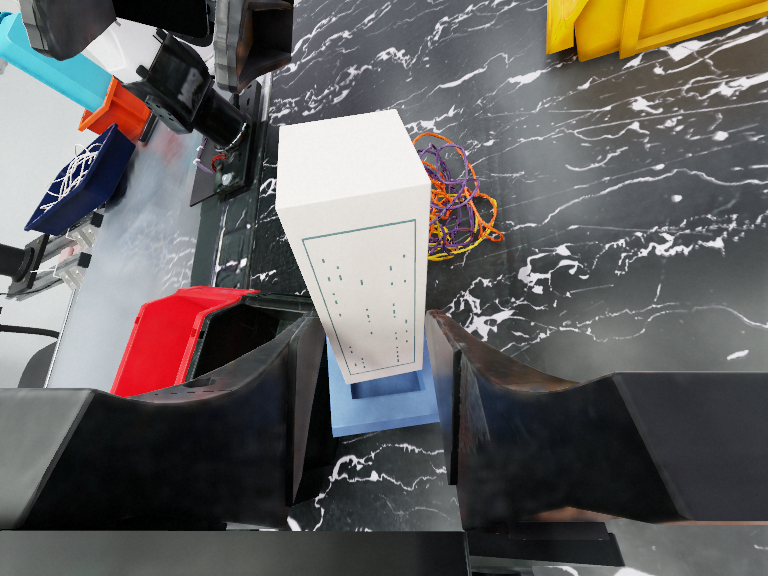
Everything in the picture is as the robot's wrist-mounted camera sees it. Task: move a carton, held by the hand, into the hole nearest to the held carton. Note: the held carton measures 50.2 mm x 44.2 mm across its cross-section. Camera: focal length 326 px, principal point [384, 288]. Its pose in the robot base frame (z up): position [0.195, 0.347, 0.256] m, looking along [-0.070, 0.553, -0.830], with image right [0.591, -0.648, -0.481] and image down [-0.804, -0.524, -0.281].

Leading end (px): [377, 339]
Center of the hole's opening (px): [382, 356]
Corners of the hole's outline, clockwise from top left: [344, 327], [408, 321], [426, 390], [351, 399]
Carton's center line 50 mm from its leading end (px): [368, 288]
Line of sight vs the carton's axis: 30 degrees
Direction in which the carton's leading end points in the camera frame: [0.07, 0.63, 0.78]
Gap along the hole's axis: 23 mm
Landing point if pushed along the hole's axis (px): [375, 357]
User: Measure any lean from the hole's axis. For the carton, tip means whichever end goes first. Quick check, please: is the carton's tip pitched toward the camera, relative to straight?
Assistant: No
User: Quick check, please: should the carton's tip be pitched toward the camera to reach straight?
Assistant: Yes
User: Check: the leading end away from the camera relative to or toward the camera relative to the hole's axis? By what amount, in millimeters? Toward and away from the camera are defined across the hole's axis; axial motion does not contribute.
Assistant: Toward, 1 mm
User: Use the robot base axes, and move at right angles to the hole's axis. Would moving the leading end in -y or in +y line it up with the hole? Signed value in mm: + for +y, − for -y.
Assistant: -3
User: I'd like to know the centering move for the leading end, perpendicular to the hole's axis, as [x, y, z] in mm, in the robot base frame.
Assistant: [3.0, -2.9, -2.9]
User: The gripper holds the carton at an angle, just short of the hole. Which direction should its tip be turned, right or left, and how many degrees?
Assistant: Left, 8 degrees
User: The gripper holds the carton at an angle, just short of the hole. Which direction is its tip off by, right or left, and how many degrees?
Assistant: Right, 8 degrees
